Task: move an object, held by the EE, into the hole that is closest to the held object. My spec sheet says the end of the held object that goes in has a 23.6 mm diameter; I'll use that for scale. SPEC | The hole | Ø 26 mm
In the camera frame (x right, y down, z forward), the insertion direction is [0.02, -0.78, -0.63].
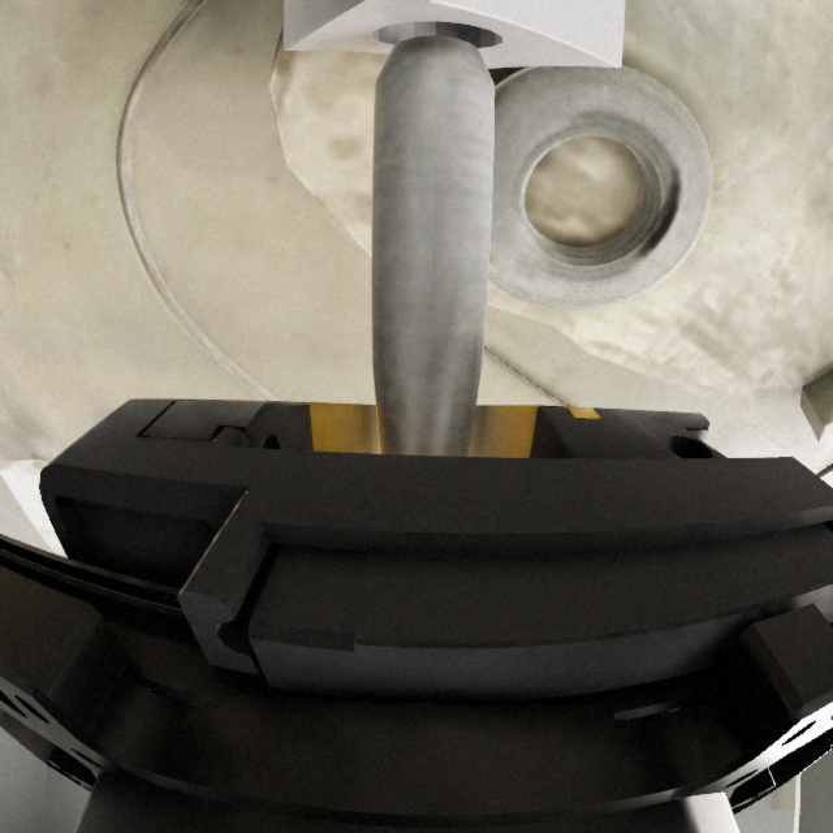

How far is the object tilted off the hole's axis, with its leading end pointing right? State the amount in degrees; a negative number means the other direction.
-1
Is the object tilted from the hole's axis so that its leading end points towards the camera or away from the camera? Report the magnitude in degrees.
14° away
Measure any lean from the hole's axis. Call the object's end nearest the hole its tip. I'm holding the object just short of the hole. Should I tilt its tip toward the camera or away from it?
Toward the camera.
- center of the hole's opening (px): (437,36)
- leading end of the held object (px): (435,53)
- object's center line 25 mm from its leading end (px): (433,162)
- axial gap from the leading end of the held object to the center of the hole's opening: 3.9 mm
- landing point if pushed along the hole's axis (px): (436,36)
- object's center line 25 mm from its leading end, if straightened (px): (431,163)
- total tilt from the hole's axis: 14°
